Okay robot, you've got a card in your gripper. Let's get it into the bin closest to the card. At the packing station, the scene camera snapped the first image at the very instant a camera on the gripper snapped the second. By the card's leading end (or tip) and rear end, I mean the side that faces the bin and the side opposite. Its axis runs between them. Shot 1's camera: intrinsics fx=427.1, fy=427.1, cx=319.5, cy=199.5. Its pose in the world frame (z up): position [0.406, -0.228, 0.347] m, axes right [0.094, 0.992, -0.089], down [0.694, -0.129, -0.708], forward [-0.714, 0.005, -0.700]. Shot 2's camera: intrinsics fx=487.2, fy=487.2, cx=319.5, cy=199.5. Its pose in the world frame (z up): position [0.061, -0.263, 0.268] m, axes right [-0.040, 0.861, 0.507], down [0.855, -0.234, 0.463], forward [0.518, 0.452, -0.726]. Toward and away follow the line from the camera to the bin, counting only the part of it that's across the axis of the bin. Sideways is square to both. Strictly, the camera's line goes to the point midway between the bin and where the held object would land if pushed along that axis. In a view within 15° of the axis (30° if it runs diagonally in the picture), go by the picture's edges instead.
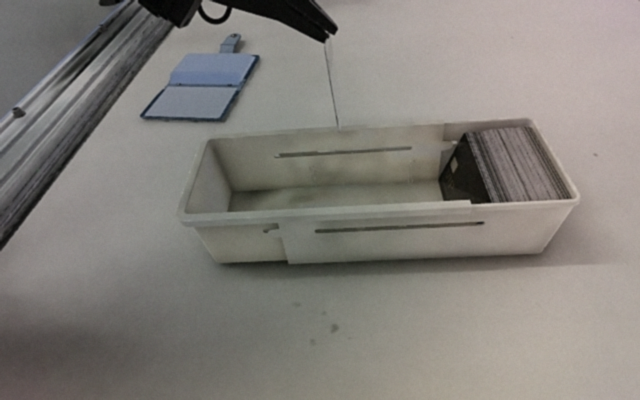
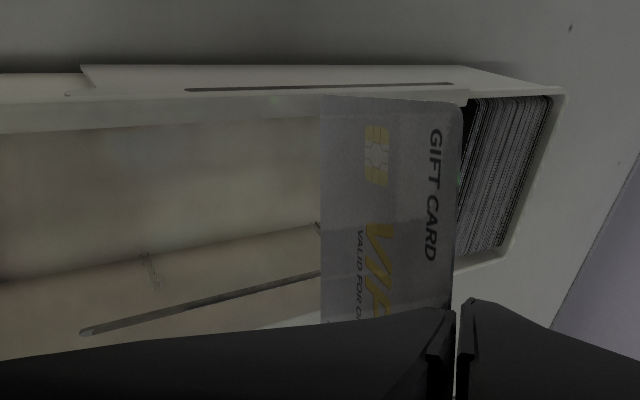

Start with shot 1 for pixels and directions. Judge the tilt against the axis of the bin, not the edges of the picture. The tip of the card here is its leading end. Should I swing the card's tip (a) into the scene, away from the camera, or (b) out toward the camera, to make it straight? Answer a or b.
a
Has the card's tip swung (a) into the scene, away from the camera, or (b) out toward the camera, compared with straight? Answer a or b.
b
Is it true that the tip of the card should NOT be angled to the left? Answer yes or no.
no
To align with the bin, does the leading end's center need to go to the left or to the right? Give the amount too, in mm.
20 mm right
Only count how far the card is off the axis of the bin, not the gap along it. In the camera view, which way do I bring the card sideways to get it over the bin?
To the right
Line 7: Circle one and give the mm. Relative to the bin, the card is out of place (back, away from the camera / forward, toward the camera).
Back, away from the camera, 16 mm
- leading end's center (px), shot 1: [340, 113]
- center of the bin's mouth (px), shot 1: [370, 164]
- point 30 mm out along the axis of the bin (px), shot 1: [370, 131]
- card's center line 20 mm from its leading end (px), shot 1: [335, 86]
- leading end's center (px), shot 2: [321, 248]
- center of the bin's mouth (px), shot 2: [313, 224]
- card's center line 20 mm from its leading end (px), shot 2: [356, 272]
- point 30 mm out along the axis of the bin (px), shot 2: [358, 270]
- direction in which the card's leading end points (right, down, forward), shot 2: [-0.43, -0.22, 0.87]
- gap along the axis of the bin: 35 mm
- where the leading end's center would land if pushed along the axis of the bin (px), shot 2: [268, 192]
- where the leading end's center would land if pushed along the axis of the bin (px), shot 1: [342, 152]
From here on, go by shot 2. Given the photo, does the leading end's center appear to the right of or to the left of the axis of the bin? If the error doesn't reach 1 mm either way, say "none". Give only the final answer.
left
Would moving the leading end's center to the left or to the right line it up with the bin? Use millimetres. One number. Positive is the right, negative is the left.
3
